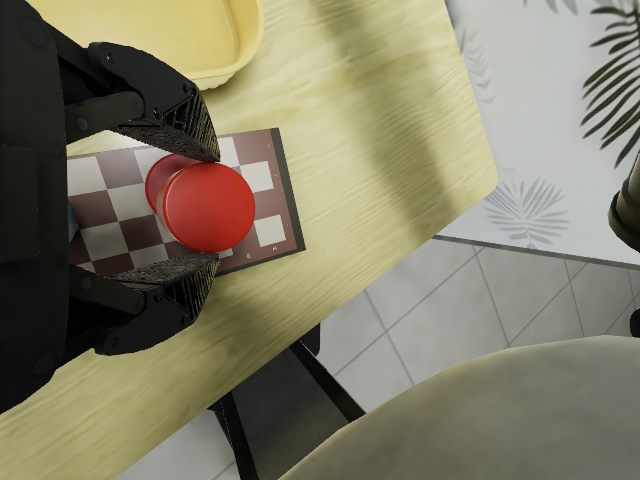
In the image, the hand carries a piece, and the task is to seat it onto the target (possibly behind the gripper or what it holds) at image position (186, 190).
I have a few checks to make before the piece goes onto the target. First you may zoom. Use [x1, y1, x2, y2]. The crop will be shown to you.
[90, 90, 290, 290]
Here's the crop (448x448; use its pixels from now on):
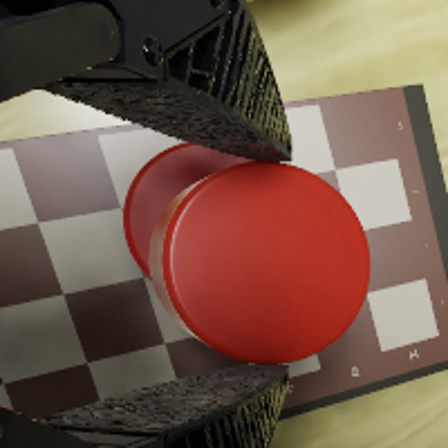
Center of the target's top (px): (217, 224)
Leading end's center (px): (245, 262)
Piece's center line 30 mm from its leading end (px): (269, 264)
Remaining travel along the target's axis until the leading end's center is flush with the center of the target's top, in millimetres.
Hard to tell from nearly end-on: roughly 12 to 38 mm. A look from the side would settle it.
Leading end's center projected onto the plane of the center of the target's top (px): (241, 261)
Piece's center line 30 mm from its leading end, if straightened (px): (254, 265)
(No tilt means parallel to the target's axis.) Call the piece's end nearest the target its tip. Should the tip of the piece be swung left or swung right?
It should be swung right.
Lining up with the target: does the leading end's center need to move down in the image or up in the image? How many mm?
Up, 12 mm
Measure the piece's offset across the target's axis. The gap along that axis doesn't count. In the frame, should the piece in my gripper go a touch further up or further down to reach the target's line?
up
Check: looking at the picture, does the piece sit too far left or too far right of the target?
Too far right
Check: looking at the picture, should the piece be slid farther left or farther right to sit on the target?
Farther left
